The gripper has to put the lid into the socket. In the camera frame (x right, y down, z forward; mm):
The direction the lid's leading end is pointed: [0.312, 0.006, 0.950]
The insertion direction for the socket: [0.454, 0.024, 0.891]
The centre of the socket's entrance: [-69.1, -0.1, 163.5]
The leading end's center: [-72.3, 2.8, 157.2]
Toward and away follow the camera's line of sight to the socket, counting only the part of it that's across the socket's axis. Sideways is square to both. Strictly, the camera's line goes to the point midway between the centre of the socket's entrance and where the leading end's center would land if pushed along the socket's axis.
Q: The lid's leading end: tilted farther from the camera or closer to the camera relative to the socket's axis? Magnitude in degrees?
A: 9° farther
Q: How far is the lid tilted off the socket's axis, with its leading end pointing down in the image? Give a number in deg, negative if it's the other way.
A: -1
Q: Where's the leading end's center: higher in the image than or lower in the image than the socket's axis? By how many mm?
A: 3.0 mm lower
